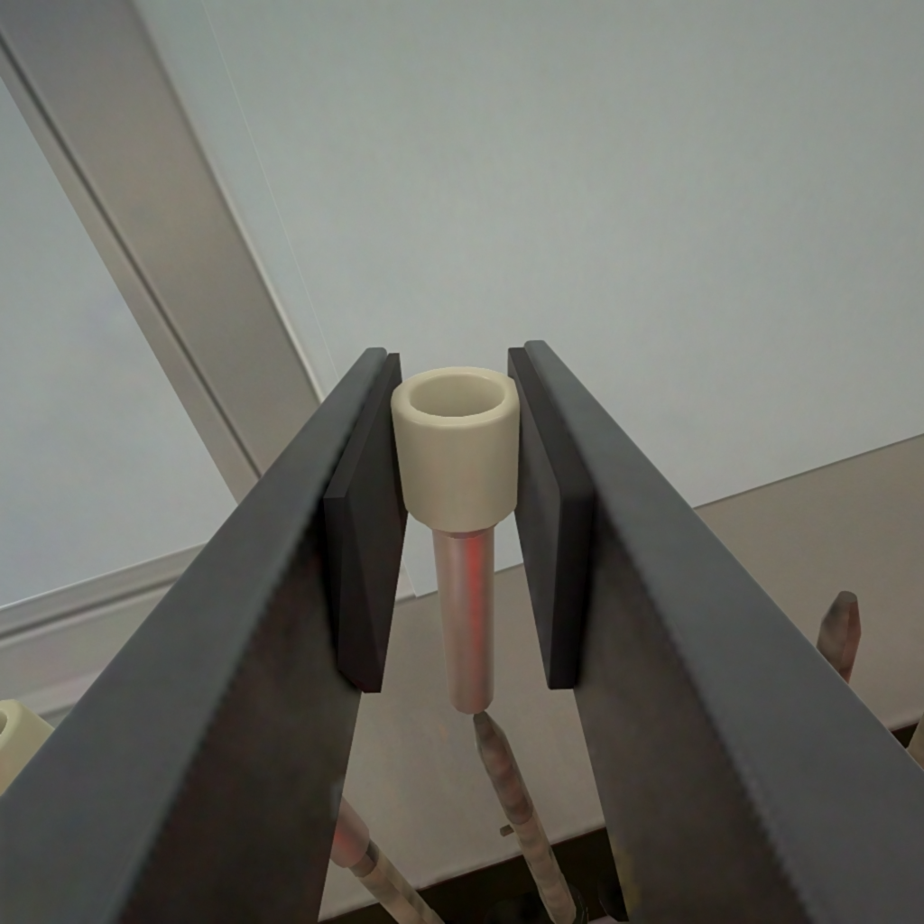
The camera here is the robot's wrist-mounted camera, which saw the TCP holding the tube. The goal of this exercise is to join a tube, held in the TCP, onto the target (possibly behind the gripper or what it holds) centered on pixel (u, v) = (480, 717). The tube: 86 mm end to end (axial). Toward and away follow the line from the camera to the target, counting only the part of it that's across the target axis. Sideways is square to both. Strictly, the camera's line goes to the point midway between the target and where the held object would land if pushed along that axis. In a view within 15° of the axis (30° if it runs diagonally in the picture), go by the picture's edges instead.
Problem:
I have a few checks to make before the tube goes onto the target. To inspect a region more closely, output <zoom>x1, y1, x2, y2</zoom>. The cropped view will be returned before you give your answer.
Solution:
<zoom>400, 610, 530, 740</zoom>
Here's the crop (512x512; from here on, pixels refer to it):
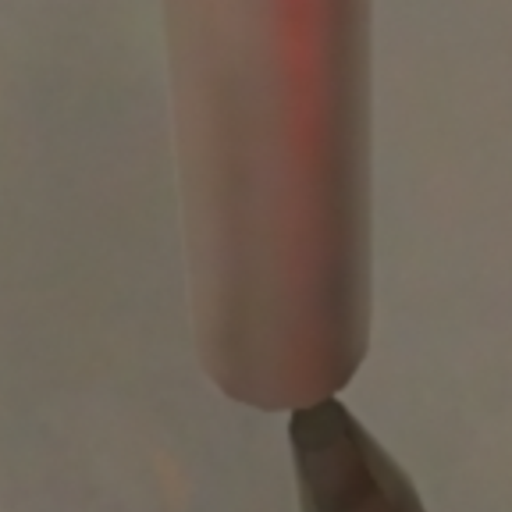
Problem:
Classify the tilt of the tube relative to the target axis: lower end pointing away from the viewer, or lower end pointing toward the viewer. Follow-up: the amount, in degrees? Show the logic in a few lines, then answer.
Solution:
Lower end at (280, 321)
30 mm back along its center line: (267, 31)
If it were straight, that would be at (155, 24)
The difference has a component of 45.4 px toward the viewer
At about 13.13 px/mm, that's 45.4 / 13.13 = 3.5 mm
Its back end leans asin(3.5 / 30) = 7° that way, so its lower end points away from the viewer
Answer: 7° away
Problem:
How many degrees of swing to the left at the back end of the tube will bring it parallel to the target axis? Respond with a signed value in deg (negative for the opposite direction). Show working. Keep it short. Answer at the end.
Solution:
Lower end at (280, 321)
30 mm back along its center line: (267, 31)
If it were straight, that would be at (155, 24)
The difference has a component of 98.9 px to the right
At about 17.42 px/mm, that's 98.9 / 17.42 = 5.7 mm
Its back end leans asin(5.7 / 30) = 11° that way, so its lower end points to the left
Answer: 11
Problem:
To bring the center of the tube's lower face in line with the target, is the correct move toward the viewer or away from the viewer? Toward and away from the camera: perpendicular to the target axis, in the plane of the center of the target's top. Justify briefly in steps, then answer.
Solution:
Lower end at (280, 321), target at (317, 422)
Gap along the axis ≈ 5.6 mm
Pushed straight on, it lands at (301, 369)
Its miss has a component of 55.0 px away from the viewer
Scale that way ≈ 13.85 px/mm
Offset = 55.0 / 13.85 = 4.0 mm
Answer: Toward
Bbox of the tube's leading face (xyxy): [190, 239, 371, 410]
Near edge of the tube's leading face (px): (314, 406)
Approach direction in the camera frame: [0.25, 0.82, 0.51]
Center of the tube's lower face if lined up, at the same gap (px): (297, 374)
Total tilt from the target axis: 13°
